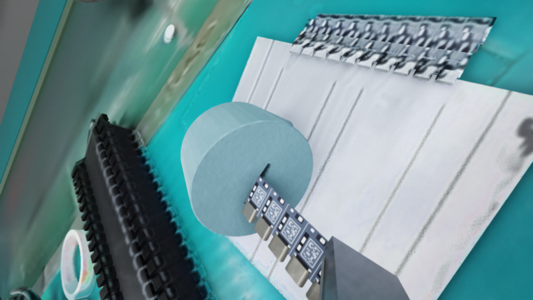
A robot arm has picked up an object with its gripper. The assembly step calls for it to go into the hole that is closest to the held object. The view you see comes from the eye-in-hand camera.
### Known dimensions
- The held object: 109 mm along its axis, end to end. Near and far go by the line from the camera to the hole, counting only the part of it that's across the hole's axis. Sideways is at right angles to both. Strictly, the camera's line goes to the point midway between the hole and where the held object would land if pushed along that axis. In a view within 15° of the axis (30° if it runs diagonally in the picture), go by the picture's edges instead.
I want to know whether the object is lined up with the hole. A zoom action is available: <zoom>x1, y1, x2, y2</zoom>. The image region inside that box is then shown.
<zoom>200, 120, 340, 260</zoom>
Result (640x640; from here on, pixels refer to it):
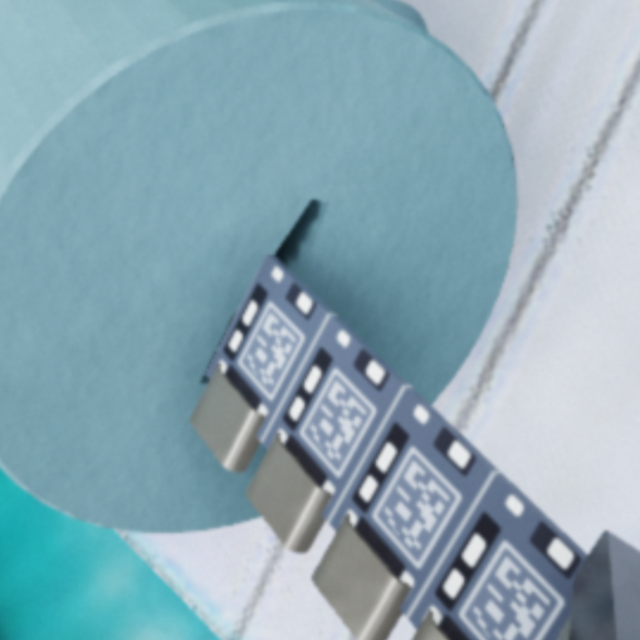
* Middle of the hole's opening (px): [272, 296]
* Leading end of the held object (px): [229, 332]
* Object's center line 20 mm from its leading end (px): [347, 460]
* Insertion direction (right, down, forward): [-0.43, -0.39, 0.81]
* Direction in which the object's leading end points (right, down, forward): [-0.59, -0.44, 0.68]
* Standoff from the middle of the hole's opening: 1.9 mm
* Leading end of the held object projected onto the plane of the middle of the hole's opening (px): [222, 322]
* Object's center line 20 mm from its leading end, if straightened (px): [312, 460]

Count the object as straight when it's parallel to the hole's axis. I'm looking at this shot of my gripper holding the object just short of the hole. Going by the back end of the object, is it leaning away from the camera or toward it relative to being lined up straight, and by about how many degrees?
Away from the camera, 10°

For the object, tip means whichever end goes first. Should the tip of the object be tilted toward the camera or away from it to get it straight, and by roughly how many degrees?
Away from the camera, 10°

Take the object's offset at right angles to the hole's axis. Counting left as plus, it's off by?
5.9 mm

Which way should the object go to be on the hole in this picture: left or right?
right

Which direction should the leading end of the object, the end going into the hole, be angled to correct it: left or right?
right

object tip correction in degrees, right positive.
7
